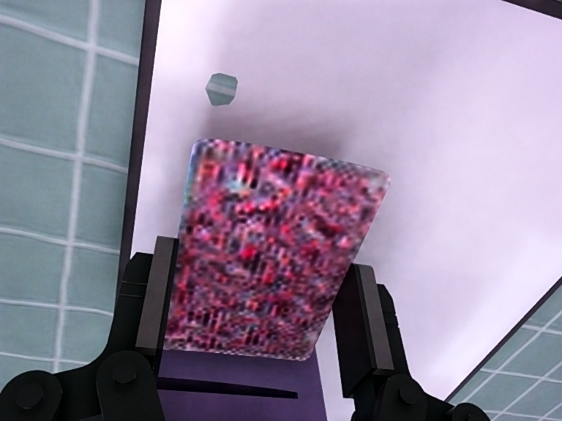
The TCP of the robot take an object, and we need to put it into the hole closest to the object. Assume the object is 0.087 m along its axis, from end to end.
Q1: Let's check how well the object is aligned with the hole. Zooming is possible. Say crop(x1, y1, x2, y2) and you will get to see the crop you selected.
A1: crop(0, 81, 340, 421)
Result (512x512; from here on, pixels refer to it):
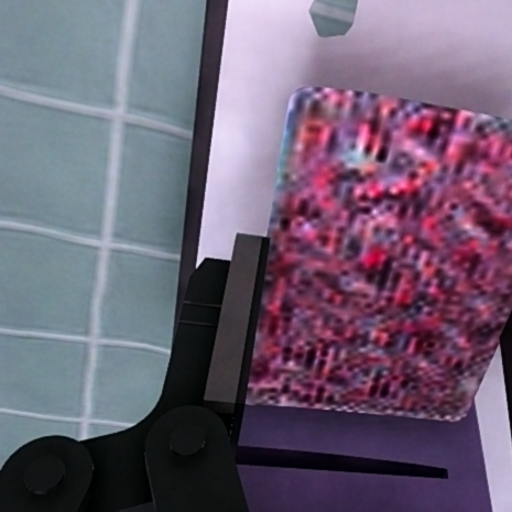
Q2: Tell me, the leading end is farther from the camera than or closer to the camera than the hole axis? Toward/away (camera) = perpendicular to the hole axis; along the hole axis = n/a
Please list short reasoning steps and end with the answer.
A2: Leading end at (355, 411), hole at (337, 462)
Gap along the axis ≈ 18.7 mm
Pushed straight in, it lands at (340, 451)
Its miss has a component of 10.9 px farther from the camera
Scale that way ≈ 3.45 px/mm
Offset = 10.9 / 3.45 = 3.2 mm
=> farther
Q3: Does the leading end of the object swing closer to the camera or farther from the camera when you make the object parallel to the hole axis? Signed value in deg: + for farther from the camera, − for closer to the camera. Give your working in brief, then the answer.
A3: If it were straight, the object would be seen about 35° from end-on
It's seen about 39° from end-on
Its back end leans 39 - 35 = 4° farther from the camera, so its leading end points closer to the camera
=> 4
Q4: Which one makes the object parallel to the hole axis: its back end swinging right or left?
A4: right
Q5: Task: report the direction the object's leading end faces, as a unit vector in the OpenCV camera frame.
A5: [-0.25, 0.81, 0.54]
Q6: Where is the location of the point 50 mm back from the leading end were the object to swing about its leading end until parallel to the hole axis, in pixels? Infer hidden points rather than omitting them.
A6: (404, 272)
